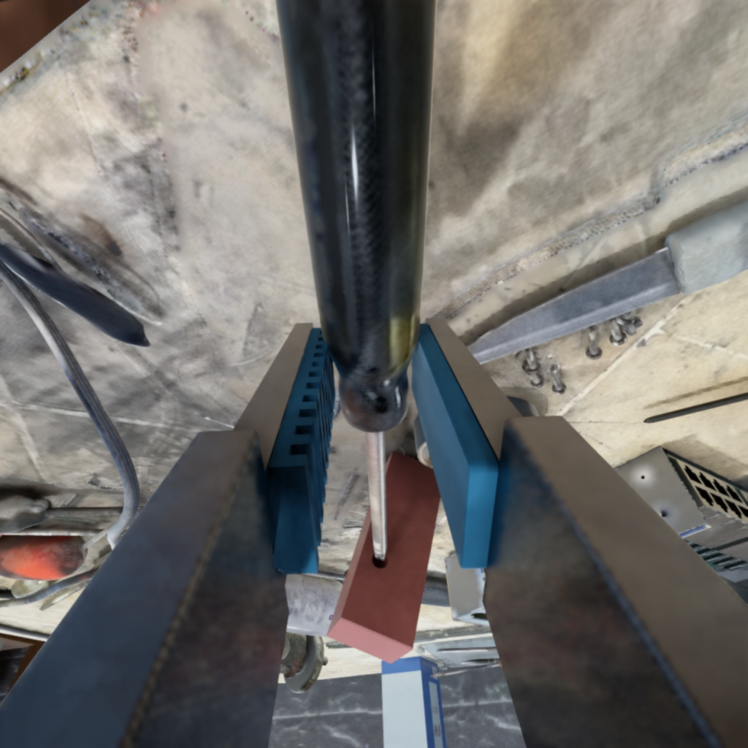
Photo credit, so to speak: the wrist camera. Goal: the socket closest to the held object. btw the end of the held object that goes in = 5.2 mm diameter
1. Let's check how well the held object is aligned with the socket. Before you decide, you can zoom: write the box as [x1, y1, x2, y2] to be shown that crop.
[340, 480, 440, 580]
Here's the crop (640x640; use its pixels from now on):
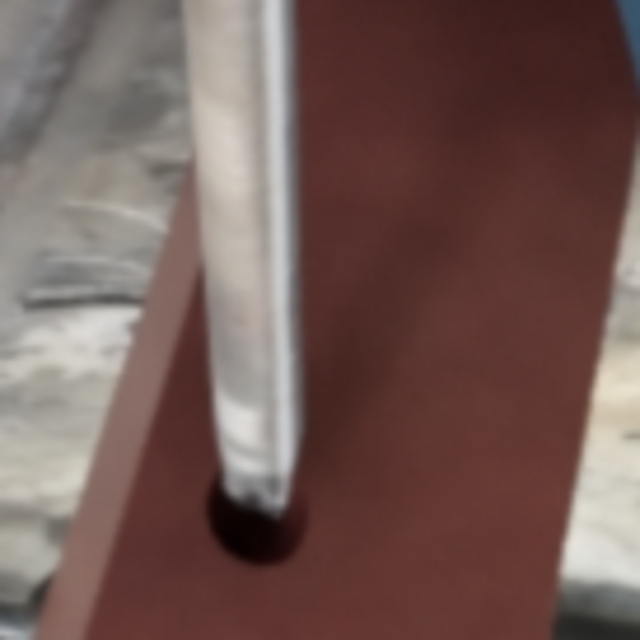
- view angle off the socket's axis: 25°
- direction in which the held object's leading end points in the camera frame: [0.03, 0.69, 0.72]
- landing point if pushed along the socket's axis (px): (254, 514)
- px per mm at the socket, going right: 14.7
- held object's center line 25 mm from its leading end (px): (257, 344)
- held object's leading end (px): (263, 501)
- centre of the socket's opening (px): (257, 510)
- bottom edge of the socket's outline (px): (258, 567)

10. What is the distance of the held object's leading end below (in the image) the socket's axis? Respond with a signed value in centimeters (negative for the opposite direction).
0.0

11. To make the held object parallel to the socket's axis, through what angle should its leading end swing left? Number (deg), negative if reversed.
17

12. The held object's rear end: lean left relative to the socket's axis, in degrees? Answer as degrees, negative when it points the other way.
17
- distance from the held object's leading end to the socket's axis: 0.0 cm
